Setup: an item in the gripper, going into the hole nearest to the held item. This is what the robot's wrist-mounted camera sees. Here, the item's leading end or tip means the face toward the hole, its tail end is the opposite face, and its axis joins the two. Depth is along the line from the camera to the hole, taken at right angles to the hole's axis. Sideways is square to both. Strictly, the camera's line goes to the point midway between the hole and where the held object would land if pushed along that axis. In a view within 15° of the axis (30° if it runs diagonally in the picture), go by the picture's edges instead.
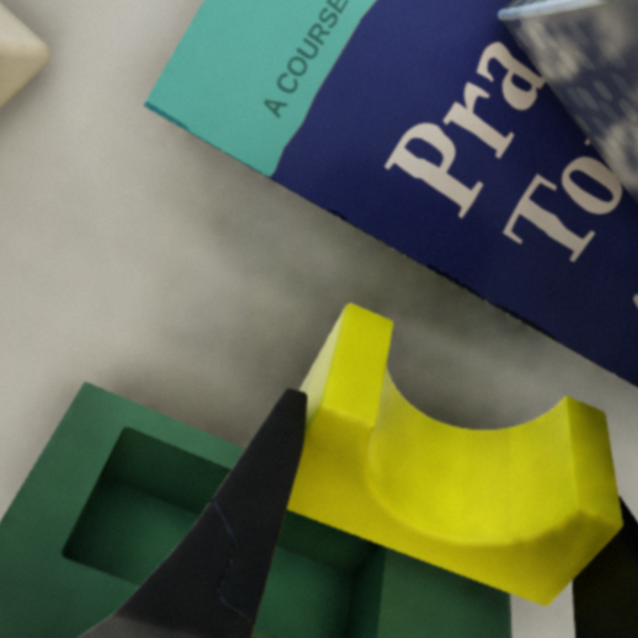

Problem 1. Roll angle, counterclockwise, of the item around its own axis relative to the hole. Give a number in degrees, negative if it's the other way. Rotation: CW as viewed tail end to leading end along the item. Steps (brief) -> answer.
Across its leading end, its midline runs from (281, 444) to (543, 546)
Matched to the hole, that would run from (280, 446) to (543, 544)
So it's rolled about 1° clockwise
So: -1
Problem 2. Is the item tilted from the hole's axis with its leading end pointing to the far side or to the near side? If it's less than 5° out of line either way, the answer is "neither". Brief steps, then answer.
If it were straight, the item would be seen about 48° from end-on
It's seen about 45° from end-on
Its tail end leans 48 - 45 = 3° to the near side, so its leading end points to the far side
So: neither
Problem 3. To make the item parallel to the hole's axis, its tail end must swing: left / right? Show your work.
Leading end at (416, 497)
20 mm back along its center line: (460, 435)
If it were straight, that would be at (466, 436)
The difference has a component of 5.8 px left
At about 5.22 px/mm, that's 5.8 / 5.22 = 1.1 mm
Its tail end leans asin(1.1 / 20) = 3° that way, so its leading end points right
So: right
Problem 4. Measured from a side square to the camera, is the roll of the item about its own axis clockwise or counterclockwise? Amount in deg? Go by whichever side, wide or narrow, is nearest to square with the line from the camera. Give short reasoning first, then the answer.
Across its leading end, its midline runs from (281, 444) to (543, 546)
Square to the camera, that would run from (303, 408) to (536, 591)
So it's rolled about 23° counterclockwise
So: 23° counterclockwise
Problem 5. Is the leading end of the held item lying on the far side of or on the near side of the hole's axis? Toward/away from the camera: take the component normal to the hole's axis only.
far side
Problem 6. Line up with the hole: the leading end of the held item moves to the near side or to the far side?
near side
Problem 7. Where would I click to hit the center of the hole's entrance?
(243, 544)
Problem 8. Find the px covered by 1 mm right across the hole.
5.1
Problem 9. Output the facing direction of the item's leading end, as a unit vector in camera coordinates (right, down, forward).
[-0.44, 0.76, 0.48]
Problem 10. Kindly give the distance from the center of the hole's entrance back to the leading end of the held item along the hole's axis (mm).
19.6
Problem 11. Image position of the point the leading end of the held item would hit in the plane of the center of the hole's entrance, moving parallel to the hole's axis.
(372, 550)
